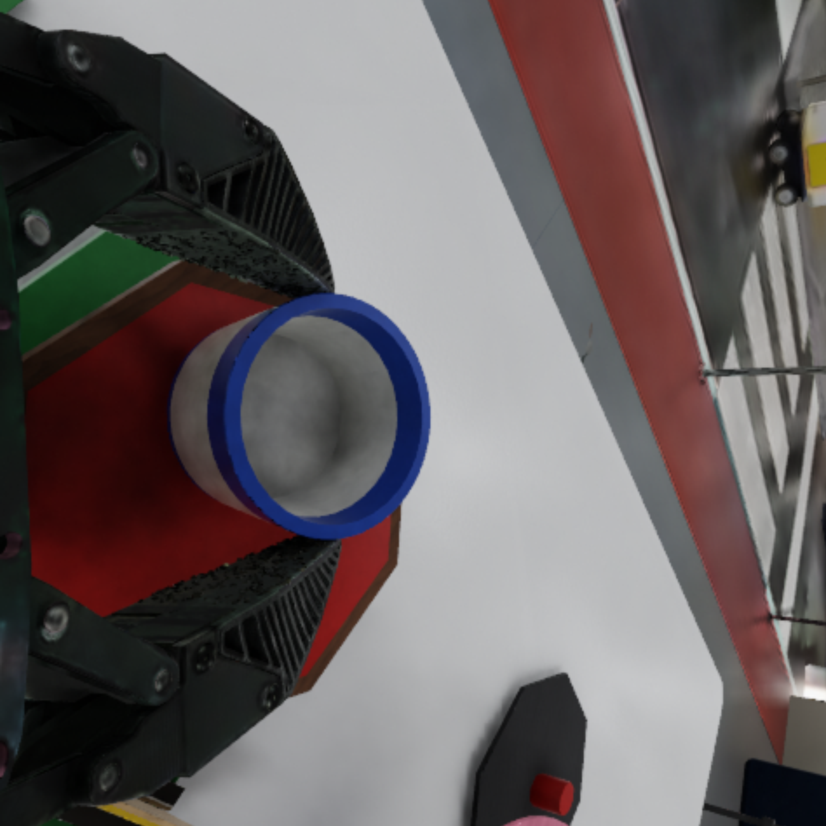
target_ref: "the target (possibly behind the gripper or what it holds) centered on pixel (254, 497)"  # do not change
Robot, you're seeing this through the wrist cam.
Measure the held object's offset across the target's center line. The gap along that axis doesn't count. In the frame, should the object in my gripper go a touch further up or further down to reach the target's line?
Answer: down
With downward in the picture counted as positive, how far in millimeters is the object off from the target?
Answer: -26 mm
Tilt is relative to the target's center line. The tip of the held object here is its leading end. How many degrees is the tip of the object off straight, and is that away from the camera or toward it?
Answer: 4°, away from the camera
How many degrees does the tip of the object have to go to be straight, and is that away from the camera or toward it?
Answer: 4°, toward the camera
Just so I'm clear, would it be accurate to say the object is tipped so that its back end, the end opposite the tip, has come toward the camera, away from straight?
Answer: Yes
